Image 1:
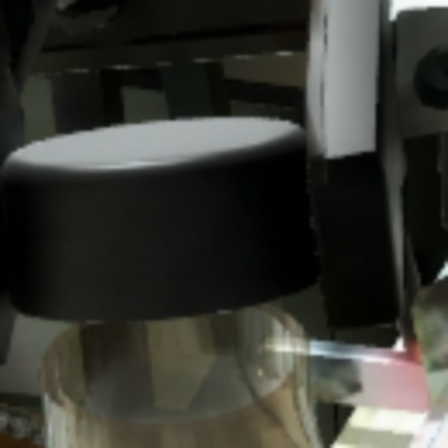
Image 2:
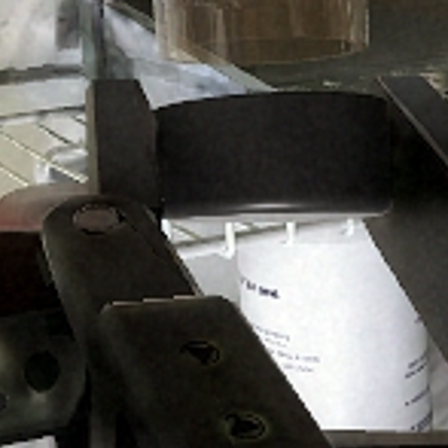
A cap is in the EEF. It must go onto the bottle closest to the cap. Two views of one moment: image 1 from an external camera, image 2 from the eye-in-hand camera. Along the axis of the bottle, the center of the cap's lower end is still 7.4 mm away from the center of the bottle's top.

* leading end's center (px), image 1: (168, 288)
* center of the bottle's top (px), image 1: (176, 358)
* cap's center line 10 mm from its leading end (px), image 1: (158, 183)
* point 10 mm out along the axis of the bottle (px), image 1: (168, 267)
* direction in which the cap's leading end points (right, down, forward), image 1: [0.09, 0.97, 0.24]
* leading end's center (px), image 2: (263, 108)
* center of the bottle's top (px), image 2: (261, 50)
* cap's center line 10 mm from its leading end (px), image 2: (268, 186)
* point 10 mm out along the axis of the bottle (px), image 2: (265, 126)
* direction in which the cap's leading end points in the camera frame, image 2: [-0.02, -0.98, 0.18]
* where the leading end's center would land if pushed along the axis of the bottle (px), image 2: (261, 50)
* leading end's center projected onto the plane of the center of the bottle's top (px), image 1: (174, 355)
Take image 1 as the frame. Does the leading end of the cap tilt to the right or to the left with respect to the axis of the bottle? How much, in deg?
0.5° right
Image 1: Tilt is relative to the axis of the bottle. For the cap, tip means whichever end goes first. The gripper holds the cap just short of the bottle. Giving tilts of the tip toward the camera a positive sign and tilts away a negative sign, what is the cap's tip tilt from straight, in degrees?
+17.9°
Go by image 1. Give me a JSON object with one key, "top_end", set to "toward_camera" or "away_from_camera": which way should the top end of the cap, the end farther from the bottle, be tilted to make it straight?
{"top_end": "toward_camera"}
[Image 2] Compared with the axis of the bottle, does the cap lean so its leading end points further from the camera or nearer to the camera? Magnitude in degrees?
17.9° further
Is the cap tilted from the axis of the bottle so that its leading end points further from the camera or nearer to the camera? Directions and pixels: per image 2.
further
